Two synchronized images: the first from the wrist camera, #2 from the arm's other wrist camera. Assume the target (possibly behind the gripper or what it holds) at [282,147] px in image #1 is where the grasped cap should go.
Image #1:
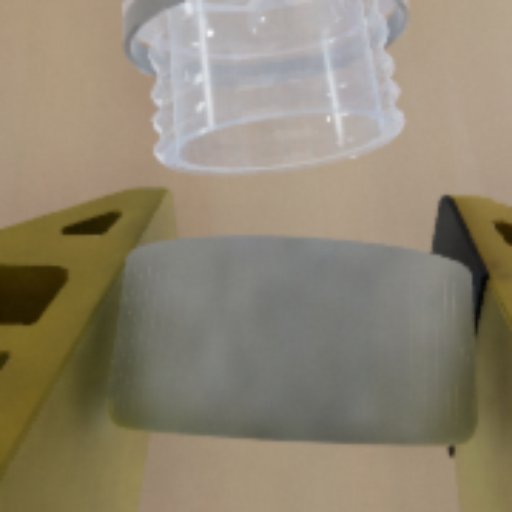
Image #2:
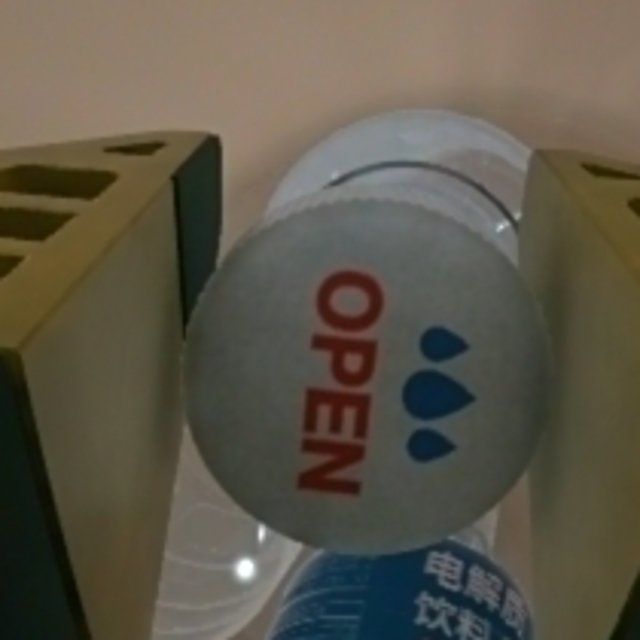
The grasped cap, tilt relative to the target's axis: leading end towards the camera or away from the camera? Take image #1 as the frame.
Away
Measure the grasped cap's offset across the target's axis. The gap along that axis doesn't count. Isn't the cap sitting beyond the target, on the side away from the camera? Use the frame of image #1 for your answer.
No
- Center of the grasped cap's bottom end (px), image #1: (298, 270)
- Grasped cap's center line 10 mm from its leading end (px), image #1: (293, 378)
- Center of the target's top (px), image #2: (388, 305)
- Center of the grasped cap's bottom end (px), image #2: (365, 351)
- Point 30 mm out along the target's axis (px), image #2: (341, 337)
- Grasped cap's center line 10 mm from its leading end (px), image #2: (367, 376)
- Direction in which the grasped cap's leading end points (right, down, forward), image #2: [-0.03, 0.04, 1.00]
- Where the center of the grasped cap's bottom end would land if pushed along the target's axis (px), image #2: (384, 335)
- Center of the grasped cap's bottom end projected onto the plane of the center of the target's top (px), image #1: (283, 140)
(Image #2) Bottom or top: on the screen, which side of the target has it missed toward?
bottom
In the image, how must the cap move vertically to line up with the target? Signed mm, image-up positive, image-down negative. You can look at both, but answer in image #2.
+3.5 mm
